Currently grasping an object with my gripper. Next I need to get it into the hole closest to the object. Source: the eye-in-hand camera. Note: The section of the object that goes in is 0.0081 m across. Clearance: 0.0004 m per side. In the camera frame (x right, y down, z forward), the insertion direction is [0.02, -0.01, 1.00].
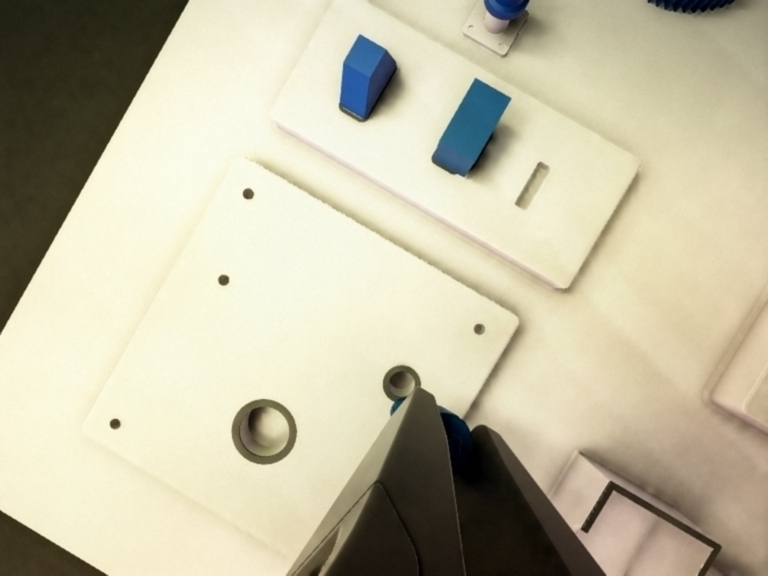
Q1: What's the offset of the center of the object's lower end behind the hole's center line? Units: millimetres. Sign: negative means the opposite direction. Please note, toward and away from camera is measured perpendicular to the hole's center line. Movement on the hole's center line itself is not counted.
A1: 0
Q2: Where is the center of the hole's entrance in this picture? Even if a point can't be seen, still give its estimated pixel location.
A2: x=401, y=384
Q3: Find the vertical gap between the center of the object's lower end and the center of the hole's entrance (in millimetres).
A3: 26 mm
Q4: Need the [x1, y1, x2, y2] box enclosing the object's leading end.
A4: [389, 396, 419, 428]
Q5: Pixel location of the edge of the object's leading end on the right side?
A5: x=419, y=409
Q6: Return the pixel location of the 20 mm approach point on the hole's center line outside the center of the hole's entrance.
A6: x=403, y=403
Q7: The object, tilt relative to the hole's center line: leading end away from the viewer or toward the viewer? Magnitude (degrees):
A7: Can't tell exactly from this view: probably between 21 degrees toward and 15 degrees away. A closer look or another angle would help.
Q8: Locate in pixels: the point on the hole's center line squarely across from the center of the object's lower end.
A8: x=404, y=411
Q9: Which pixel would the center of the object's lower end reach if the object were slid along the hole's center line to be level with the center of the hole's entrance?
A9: x=401, y=385
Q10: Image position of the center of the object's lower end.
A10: x=404, y=412
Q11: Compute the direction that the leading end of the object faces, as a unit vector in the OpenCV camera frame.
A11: [-0.20, 0.10, 0.97]
